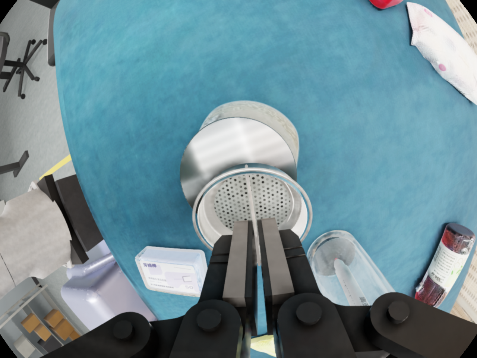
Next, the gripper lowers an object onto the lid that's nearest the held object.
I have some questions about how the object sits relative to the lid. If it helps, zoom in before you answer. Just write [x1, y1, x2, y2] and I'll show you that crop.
[140, 100, 370, 330]
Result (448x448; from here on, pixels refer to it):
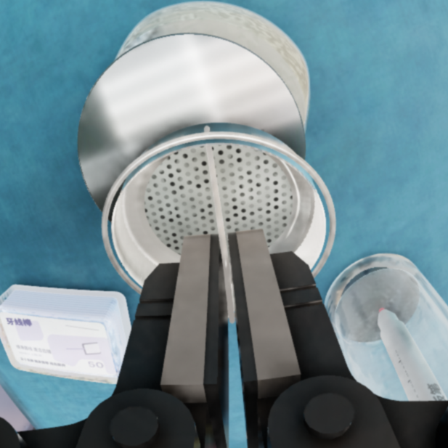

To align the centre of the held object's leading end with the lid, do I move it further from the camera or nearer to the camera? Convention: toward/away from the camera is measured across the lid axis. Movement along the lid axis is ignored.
nearer

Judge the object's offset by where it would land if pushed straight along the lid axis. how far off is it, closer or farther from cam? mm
farther, 8.4 mm

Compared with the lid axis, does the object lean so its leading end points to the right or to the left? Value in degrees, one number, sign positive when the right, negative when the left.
-5

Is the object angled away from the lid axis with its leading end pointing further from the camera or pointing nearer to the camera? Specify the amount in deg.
nearer, 12°

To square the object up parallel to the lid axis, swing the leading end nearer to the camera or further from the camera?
further

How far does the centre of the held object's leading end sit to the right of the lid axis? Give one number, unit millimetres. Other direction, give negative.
11.0

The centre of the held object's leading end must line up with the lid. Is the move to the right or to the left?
left
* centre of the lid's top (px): (187, 152)
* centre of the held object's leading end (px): (218, 208)
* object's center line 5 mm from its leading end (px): (218, 220)
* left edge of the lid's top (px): (77, 125)
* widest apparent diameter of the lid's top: 230 px
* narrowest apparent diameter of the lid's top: 222 px
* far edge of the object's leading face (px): (198, 271)
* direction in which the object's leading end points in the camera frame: [0.05, -0.44, 0.90]

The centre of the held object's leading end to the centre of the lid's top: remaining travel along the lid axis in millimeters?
Can't tell exactly when looking along the axis: probably 4 to 15 mm. A side view would help.
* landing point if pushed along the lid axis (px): (220, 191)
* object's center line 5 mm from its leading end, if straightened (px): (217, 215)
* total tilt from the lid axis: 13°
